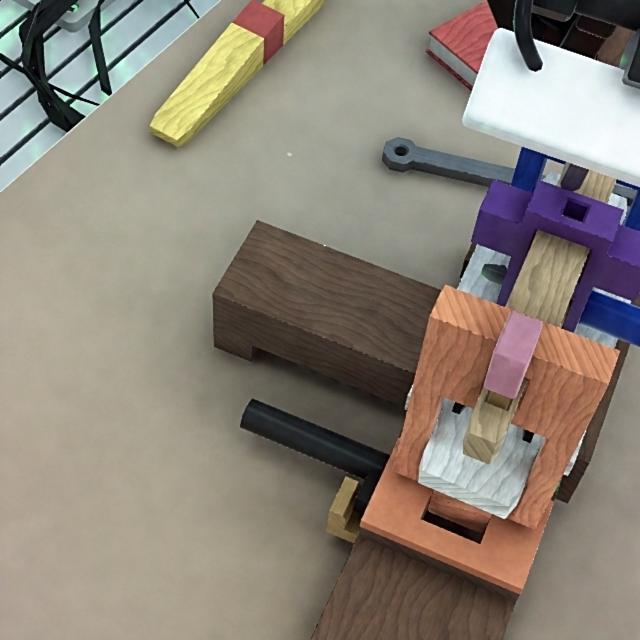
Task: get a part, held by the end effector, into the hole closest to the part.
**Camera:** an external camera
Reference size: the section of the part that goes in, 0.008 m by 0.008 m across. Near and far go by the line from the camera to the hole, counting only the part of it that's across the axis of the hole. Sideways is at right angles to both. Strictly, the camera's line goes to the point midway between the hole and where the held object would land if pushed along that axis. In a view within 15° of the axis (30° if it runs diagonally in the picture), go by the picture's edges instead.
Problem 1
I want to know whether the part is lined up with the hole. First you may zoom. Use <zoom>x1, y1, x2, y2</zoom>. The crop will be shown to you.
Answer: <zoom>510, 150, 610, 250</zoom>
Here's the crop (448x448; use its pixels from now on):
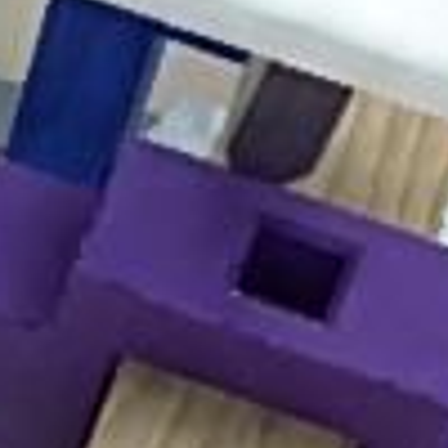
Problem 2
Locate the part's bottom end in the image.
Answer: (259, 158)
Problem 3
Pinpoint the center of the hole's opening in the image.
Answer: (292, 267)
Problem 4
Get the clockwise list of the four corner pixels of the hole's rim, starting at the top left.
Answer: (256, 213), (356, 249), (327, 322), (227, 286)
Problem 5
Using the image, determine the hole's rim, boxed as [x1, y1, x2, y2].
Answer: [227, 213, 356, 322]
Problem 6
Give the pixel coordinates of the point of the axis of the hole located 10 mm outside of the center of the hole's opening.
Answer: (319, 194)
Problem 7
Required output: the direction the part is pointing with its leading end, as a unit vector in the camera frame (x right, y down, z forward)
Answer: [-0.08, 0.43, 0.90]
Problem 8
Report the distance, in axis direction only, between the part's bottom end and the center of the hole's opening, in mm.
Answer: 4 mm
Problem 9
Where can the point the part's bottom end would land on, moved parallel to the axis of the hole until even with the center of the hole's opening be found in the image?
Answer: (250, 184)
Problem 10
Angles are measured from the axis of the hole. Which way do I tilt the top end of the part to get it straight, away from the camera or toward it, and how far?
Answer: Away from the camera, 8.1 degrees
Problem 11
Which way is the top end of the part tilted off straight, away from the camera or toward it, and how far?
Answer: Toward the camera, 8.1 degrees
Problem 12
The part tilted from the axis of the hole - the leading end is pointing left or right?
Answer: Left
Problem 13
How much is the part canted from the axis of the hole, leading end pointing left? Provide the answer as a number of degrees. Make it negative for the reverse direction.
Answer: 4.2
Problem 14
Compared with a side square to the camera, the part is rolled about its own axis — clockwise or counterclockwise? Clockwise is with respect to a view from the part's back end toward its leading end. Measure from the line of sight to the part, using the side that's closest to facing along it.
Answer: Counterclockwise
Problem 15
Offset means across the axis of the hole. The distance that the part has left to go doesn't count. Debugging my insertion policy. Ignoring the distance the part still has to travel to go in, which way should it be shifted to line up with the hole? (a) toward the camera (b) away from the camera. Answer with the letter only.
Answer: a
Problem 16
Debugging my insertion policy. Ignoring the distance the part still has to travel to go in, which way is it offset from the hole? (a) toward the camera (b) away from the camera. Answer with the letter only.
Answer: b
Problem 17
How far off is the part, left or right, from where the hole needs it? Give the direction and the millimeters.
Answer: 6 mm left
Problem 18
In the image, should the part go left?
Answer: No
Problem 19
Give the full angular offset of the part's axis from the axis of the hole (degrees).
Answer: 9.1 deg
